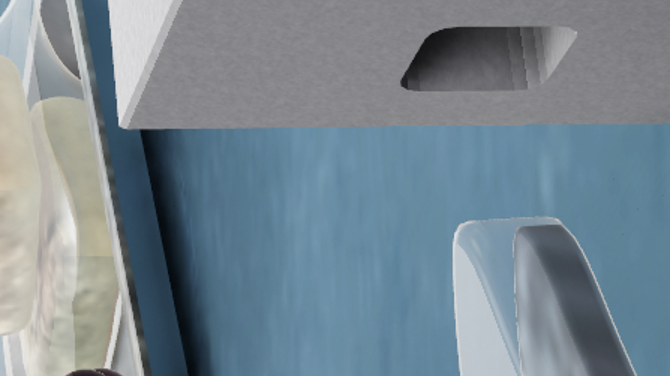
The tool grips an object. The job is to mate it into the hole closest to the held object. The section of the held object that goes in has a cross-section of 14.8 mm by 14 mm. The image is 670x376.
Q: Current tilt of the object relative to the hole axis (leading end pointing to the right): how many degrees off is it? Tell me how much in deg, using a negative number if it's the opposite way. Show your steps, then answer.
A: Leading end at (505, 217)
10 mm back along its center line: (522, 295)
If it were straight, that would be at (515, 296)
The difference has a component of 7.2 px to the right
At about 8.53 px/mm, that's 7.2 / 8.53 = 0.8 mm
Its rear end leans asin(0.8 / 10) = 5° that way, so its leading end points to the left
=> -5
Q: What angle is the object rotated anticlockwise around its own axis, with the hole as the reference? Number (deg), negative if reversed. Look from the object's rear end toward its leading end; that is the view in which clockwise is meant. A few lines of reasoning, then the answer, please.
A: Across its leading end, its midline runs from (454, 220) to (555, 213)
Matched to the hole, that would run from (452, 222) to (557, 211)
So it's rolled about 6° clockwise
=> -6
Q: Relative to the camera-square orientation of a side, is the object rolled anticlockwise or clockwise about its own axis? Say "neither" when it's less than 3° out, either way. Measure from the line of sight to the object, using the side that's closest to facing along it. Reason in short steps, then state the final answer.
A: Across its leading end, its midline runs from (454, 220) to (555, 213)
Square to the camera, that would run from (451, 228) to (559, 205)
So it's rolled about 25° clockwise
=> clockwise
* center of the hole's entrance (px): (487, 59)
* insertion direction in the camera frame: [-0.08, -0.92, 0.39]
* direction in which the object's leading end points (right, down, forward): [-0.17, -0.91, 0.38]
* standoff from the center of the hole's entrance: 20.4 mm
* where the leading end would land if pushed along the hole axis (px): (484, 59)
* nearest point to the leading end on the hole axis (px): (507, 216)
